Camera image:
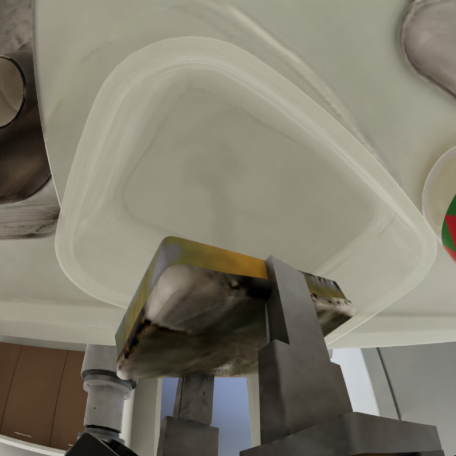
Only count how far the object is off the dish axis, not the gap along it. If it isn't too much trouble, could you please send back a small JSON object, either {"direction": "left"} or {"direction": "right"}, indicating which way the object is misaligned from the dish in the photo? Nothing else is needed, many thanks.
{"direction": "left"}

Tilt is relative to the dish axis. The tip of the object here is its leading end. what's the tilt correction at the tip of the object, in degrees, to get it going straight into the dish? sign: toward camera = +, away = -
-6.9°

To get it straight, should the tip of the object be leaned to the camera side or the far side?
Lean it 6.9° to the far side.

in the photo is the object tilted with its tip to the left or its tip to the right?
left

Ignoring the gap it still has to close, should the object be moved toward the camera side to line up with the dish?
Yes

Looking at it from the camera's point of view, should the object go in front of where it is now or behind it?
front
